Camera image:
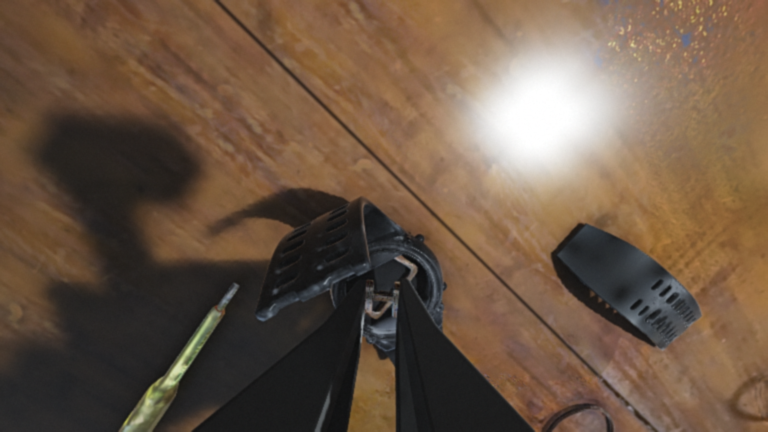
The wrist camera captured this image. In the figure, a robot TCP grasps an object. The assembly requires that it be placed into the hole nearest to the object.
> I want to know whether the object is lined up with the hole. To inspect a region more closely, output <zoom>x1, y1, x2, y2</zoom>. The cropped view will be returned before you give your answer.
<zoom>300, 220, 500, 420</zoom>
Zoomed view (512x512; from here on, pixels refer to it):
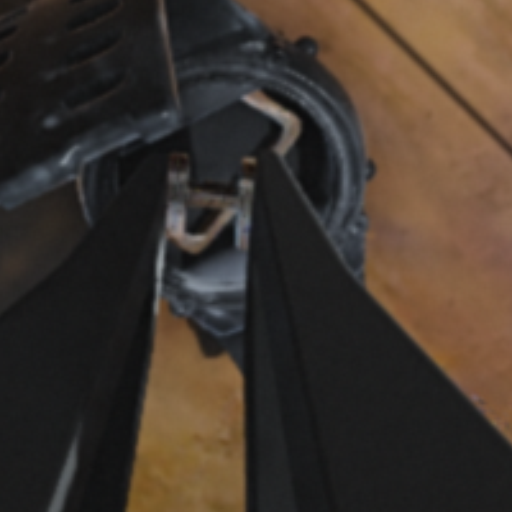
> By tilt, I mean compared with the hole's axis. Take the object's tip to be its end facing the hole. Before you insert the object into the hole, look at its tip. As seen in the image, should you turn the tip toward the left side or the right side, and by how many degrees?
The left side, 7 degrees
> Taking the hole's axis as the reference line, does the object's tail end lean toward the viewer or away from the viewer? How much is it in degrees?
4 degrees away
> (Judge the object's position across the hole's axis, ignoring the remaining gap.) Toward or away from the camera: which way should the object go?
Away from the camera
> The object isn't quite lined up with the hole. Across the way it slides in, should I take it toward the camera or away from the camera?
away
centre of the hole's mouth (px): [226, 189]
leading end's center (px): [212, 194]
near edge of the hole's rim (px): [212, 84]
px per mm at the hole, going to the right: 6.3
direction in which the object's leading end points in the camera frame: [0.05, -0.32, 0.95]
